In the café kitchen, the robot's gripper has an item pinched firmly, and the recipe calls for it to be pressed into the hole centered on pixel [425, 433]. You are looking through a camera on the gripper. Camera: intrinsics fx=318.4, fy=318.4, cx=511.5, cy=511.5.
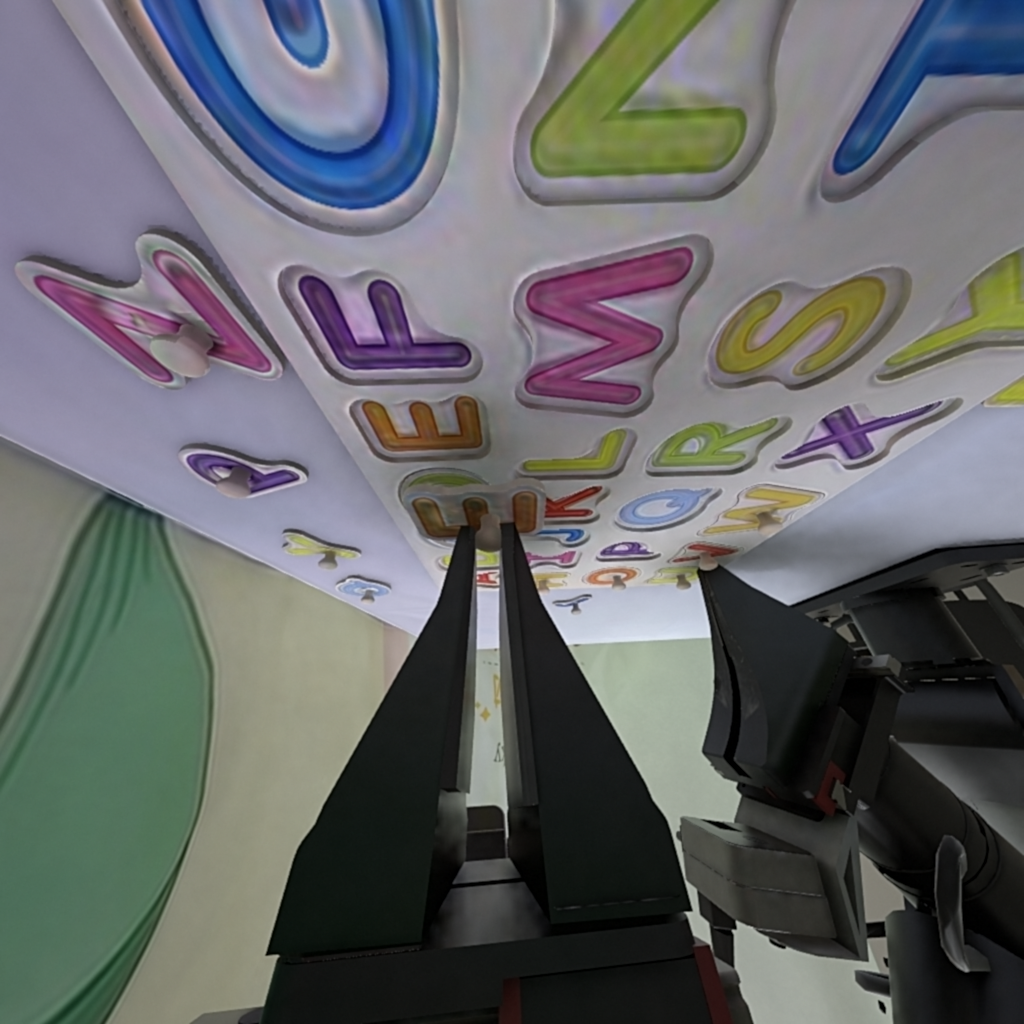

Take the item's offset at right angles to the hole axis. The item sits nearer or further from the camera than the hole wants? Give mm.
Further, 4 mm.
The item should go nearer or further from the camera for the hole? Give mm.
Nearer, 4 mm.
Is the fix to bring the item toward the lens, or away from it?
Toward the lens, 4 mm.
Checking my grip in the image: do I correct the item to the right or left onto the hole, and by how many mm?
Left, 20 mm
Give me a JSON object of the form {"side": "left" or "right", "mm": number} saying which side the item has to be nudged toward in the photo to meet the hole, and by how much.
{"side": "left", "mm": 20}
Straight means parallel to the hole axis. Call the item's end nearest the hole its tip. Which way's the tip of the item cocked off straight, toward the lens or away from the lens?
Away
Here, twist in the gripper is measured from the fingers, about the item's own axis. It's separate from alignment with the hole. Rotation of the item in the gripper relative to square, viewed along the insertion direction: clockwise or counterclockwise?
Counterclockwise
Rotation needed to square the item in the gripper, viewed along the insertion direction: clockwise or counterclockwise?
Clockwise
